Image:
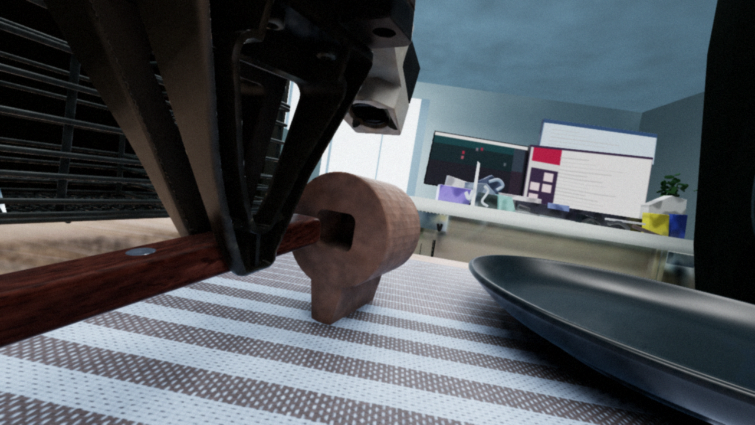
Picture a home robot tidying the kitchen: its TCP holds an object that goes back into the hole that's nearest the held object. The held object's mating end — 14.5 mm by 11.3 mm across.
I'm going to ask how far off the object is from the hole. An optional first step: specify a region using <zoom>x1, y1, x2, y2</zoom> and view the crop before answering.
<zoom>180, 160, 390, 370</zoom>
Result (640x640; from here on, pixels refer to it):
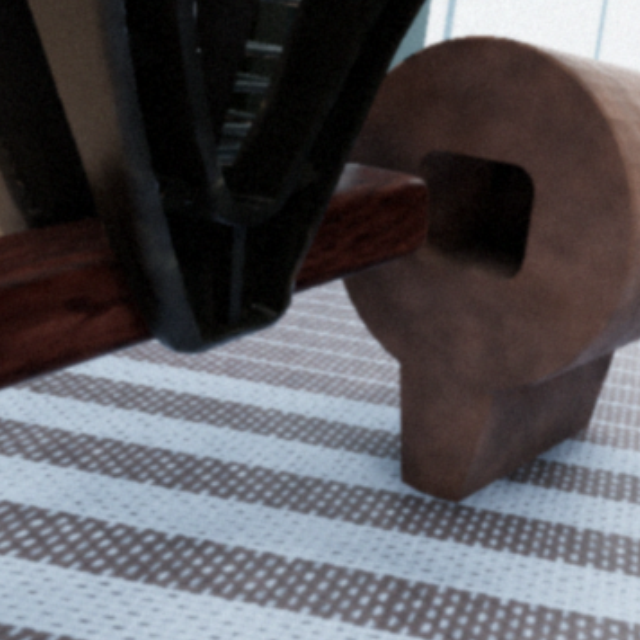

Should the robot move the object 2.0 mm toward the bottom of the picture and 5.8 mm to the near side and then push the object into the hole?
No. Swing the object's tail end 7.7° toward the top of the picture, pivoting on its leading end. Then make that move, and guide it straight in.

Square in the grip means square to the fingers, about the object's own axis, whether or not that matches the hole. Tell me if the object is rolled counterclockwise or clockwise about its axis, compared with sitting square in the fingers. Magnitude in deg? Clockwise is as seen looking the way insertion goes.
Counterclockwise, 0.1°

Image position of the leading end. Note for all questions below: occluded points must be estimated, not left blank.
[391, 205]

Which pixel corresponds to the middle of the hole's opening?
[469, 214]

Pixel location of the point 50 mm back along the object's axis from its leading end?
[40, 301]

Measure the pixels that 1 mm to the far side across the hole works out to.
5.9

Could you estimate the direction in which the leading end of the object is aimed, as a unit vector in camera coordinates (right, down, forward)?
[0.43, -0.13, 0.89]

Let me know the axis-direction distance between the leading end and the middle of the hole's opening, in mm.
10.5 mm

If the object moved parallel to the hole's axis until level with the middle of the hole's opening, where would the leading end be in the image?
[435, 203]
